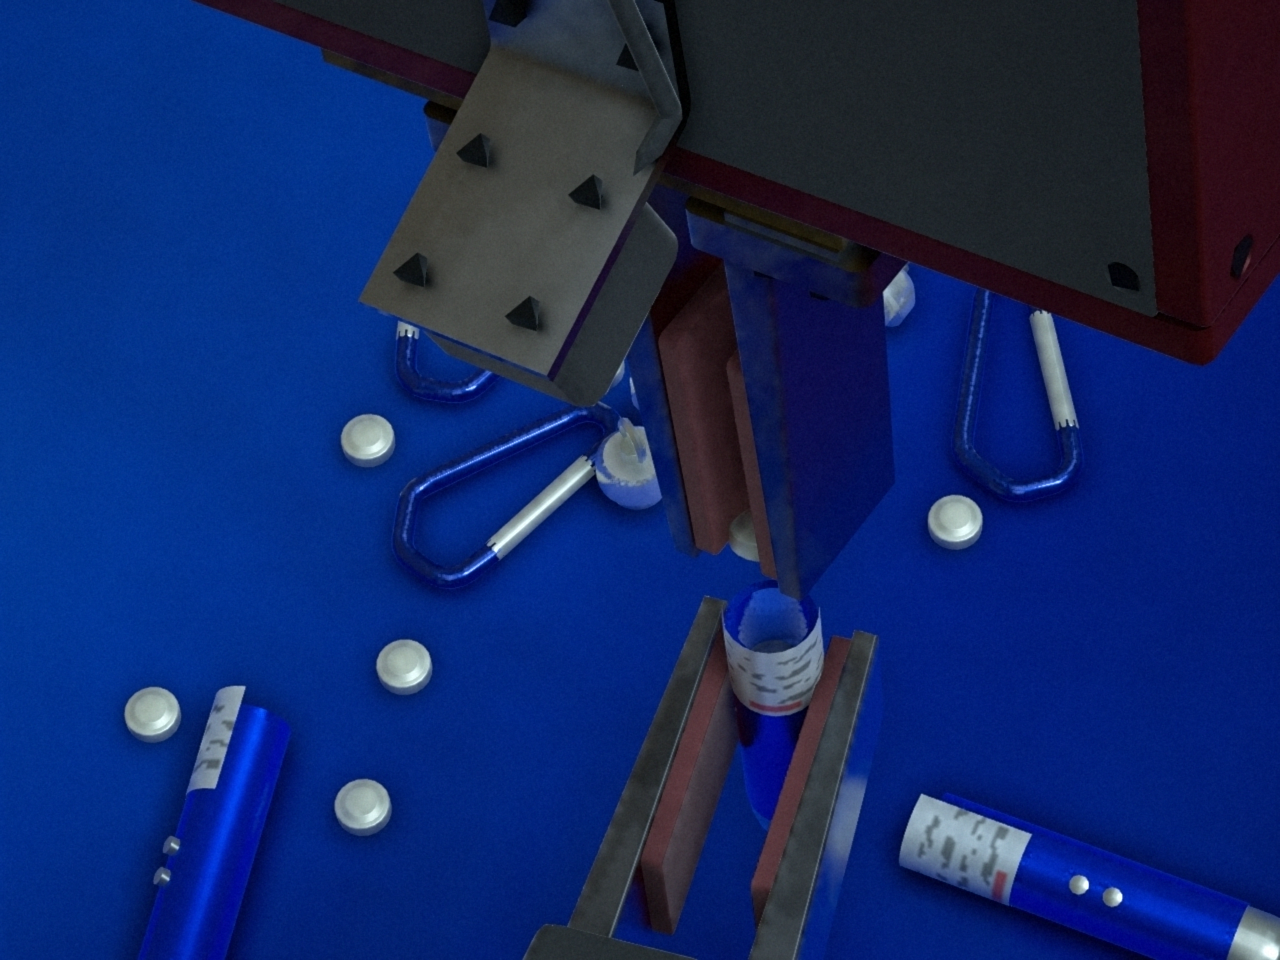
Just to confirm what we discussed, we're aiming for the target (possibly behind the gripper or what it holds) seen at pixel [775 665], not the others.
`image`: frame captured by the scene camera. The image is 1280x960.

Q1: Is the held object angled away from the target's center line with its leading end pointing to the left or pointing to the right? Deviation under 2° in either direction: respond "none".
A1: Left
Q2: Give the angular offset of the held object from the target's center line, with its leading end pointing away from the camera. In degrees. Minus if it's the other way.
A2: -24
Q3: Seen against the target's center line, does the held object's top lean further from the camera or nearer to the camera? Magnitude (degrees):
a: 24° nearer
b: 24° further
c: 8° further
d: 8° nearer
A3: b
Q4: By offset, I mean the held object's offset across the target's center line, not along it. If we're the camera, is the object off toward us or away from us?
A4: away from us
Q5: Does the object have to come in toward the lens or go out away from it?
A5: in
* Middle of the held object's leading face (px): x=761, y=543
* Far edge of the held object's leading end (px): x=758, y=523
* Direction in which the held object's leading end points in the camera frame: [-0.02, 0.81, 0.58]
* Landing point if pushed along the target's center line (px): x=771, y=651
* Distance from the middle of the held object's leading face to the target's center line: 2.2 mm
